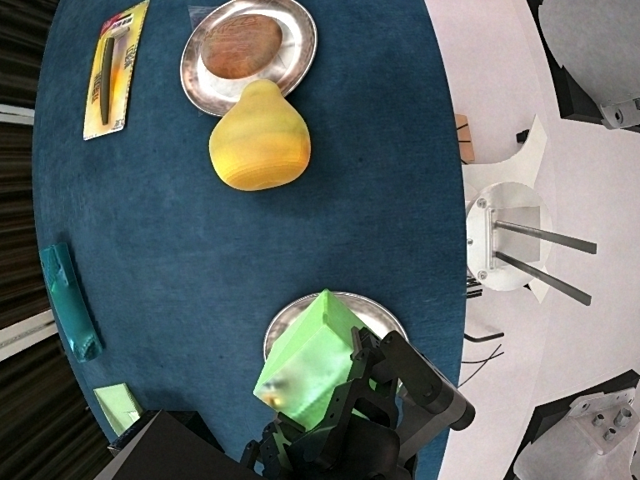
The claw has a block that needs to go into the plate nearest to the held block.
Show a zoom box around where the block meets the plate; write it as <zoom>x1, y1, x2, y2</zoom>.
<zoom>210, 160, 530, 480</zoom>
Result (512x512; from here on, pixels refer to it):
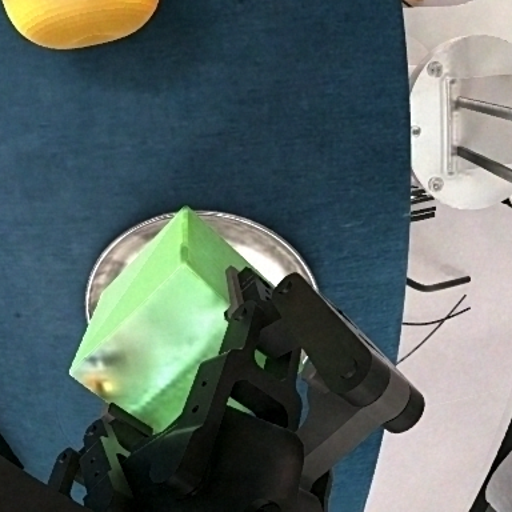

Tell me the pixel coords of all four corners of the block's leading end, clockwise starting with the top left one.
(96, 288), (186, 204), (282, 291), (192, 365)

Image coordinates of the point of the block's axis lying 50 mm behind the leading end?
(191, 348)

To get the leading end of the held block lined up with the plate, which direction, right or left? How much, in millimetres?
right, 9.2 mm

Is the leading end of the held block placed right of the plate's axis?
no

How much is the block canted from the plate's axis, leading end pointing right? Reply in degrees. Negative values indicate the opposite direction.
-7

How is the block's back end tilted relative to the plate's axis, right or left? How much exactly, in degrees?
right, 7°

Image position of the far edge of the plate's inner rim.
(182, 403)

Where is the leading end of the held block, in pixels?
(190, 292)

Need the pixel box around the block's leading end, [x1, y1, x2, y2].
[96, 204, 282, 365]

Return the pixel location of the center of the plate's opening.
(200, 323)

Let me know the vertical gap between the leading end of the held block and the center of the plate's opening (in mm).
16.3 mm

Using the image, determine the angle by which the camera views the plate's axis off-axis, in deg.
34°

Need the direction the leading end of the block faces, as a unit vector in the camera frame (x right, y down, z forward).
[0.01, -0.15, 0.99]

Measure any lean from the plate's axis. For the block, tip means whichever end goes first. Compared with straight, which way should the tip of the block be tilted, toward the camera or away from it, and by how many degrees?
Toward the camera, 2°

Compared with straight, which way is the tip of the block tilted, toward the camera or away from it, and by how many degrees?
Away from the camera, 2°

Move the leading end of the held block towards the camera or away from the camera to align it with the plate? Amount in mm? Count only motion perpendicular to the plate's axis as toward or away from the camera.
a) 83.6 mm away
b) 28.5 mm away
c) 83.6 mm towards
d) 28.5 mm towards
b

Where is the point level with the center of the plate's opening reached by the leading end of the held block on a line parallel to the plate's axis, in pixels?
(193, 278)

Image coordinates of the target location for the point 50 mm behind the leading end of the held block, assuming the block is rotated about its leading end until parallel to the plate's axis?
(175, 348)
